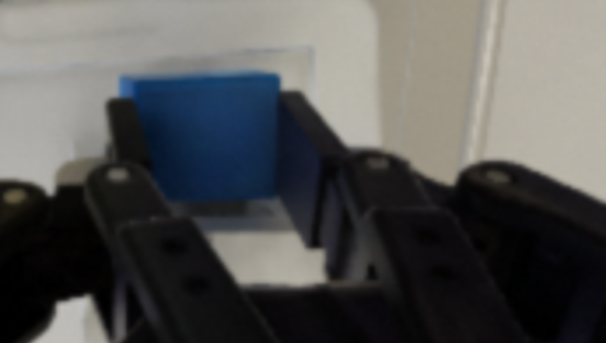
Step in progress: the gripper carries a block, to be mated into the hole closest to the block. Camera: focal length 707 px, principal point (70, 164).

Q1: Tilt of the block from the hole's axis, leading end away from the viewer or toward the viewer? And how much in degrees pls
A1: toward, 1 degree

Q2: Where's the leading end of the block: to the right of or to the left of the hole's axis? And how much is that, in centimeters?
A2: right, 0.05 cm

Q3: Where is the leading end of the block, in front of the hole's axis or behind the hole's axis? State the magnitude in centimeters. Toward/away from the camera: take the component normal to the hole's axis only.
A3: Hard to tell from this view: probably between 0.40 cm in front and 0.90 cm behind. I'd look again from closer, or from another side.

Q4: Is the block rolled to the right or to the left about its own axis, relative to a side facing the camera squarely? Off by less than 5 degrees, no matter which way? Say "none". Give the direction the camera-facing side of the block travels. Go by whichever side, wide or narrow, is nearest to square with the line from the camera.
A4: right

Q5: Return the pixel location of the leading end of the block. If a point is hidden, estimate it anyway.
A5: (195, 193)

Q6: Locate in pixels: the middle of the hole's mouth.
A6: (193, 206)

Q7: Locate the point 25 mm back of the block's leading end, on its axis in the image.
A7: (196, 93)

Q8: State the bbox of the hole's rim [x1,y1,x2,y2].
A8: [116, 195, 276, 218]

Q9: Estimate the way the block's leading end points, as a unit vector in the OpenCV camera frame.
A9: [0.03, 0.98, 0.21]

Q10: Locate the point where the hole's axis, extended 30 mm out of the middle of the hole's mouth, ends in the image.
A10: (197, 88)

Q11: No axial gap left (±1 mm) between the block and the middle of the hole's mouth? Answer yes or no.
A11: no

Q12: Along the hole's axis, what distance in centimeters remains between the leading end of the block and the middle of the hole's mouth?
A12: 0.39 cm

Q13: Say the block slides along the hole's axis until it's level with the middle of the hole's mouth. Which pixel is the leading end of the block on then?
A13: (195, 208)
